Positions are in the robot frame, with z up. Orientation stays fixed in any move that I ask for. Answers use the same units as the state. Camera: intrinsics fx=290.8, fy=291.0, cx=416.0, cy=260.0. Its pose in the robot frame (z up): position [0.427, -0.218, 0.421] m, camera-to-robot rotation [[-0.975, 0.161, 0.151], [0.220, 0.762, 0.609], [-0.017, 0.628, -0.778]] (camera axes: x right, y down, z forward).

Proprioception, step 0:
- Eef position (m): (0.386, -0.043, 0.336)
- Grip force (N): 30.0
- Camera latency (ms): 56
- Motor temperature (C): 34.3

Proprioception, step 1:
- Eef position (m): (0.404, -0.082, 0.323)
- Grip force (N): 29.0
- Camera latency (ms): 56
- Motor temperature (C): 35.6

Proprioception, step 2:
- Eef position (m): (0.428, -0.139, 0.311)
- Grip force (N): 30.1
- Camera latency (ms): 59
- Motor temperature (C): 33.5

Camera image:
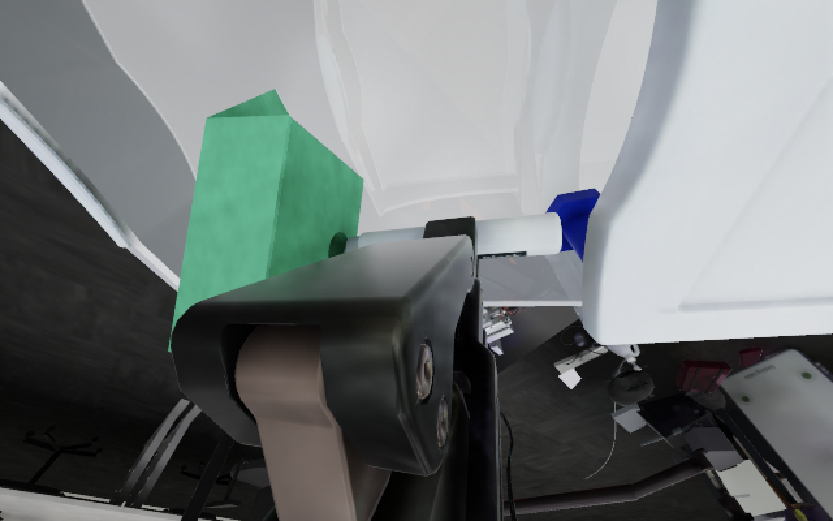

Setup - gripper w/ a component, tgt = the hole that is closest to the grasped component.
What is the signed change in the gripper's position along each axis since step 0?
(0.042, -0.096, -0.025)

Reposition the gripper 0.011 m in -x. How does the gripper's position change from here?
(-0.011, 0.000, 0.000)
